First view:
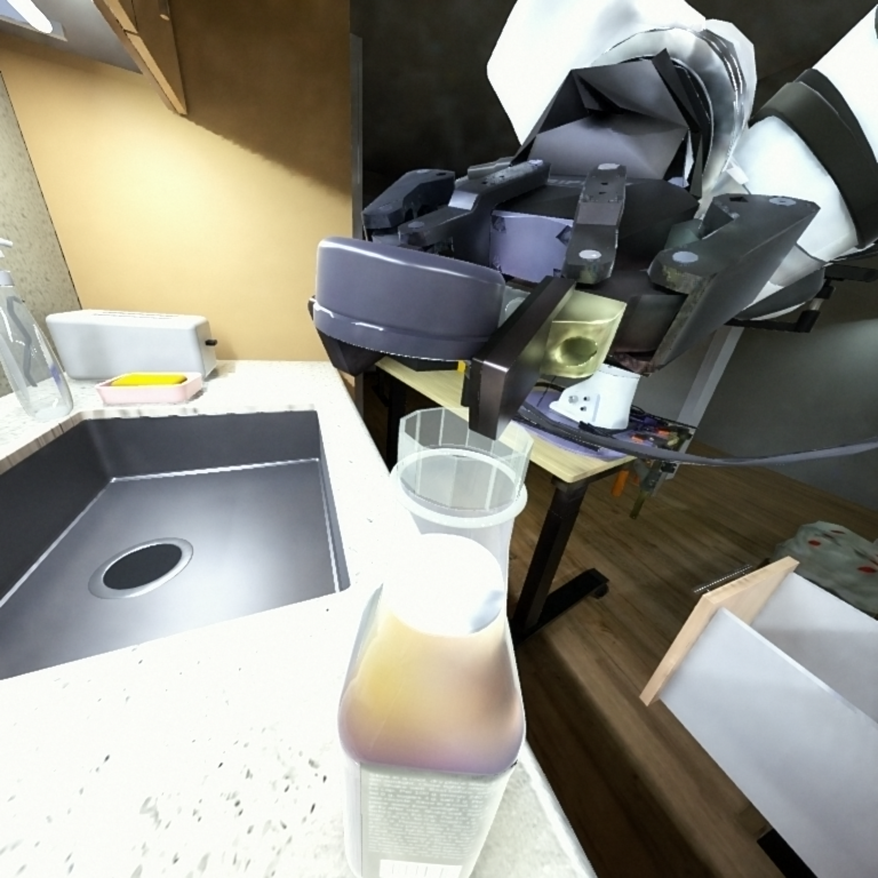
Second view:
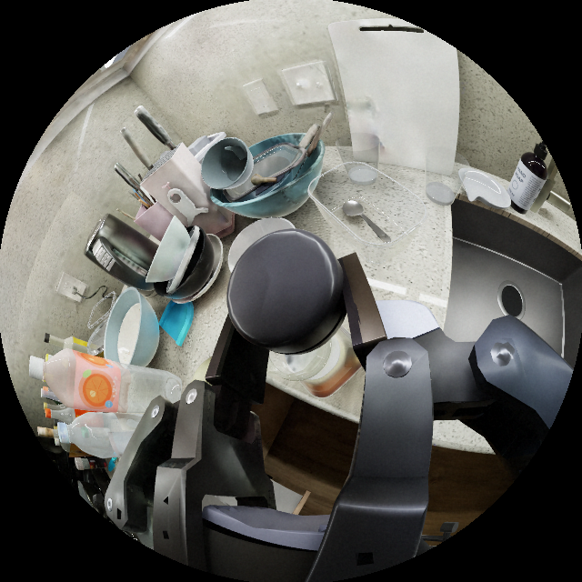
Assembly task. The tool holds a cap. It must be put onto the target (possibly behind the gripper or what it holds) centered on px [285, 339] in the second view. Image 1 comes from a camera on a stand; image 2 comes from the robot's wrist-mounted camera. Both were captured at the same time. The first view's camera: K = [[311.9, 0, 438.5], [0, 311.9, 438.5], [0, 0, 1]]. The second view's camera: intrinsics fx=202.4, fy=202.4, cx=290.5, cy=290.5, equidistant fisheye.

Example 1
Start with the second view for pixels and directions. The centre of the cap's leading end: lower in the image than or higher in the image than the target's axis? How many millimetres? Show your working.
Leading end at (293, 297), target at (285, 339)
Gap along the axis ≈ 22.1 mm
Pushed straight on, it lands at (309, 314)
Its miss has a component of 23.4 px toward the top of the picture
Scale that way ≈ 2.14 px/mm
Offset = 23.4 / 2.14 = 10.9 mm
=> 10.9 mm higher
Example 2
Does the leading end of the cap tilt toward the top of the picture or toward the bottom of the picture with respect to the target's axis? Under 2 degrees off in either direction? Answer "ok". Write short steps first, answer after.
Leading end at (293, 297)
10 mm back along its center line: (280, 286)
If it were straight, that would be at (283, 286)
The difference has a component of 0.2 px toward the bottom of the picture
At about 2.91 px/mm, that's 0.2 / 2.91 = 0.1 mm
Its tail end leans asin(0.1 / 10) = 1° that way, so its leading end points toward the top of the picture
=> ok
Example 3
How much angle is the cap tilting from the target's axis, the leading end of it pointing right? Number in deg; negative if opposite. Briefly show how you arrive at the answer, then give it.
Leading end at (293, 297)
10 mm back along its center line: (280, 286)
If it were straight, that would be at (283, 286)
The difference has a component of 3.0 px left
At about 3.01 px/mm, that's 3.0 / 3.01 = 1.0 mm
Its tail end leans asin(1.0 / 10) = 6° that way, so its leading end points right
=> 6
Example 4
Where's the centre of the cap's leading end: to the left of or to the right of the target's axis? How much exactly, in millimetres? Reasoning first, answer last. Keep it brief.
Leading end at (293, 297), target at (285, 339)
Gap along the axis ≈ 22.1 mm
Pushed straight on, it lands at (309, 314)
Its miss has a component of 24.6 px right
Scale that way ≈ 2.12 px/mm
Offset = 24.6 / 2.12 = 11.6 mm
=> 11.6 mm right
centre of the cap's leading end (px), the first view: (408, 335)
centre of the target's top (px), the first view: (464, 429)
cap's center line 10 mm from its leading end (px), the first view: (414, 287)
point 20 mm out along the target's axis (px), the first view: (476, 351)
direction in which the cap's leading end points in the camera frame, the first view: [-0.17, 0.87, 0.46]
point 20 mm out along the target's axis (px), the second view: (265, 330)
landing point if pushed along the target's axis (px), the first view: (403, 424)
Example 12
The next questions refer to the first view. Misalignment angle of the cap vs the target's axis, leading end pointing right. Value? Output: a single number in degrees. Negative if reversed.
-5
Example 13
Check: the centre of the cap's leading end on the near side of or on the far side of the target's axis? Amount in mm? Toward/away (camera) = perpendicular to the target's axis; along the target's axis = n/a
0.6 mm to the near side
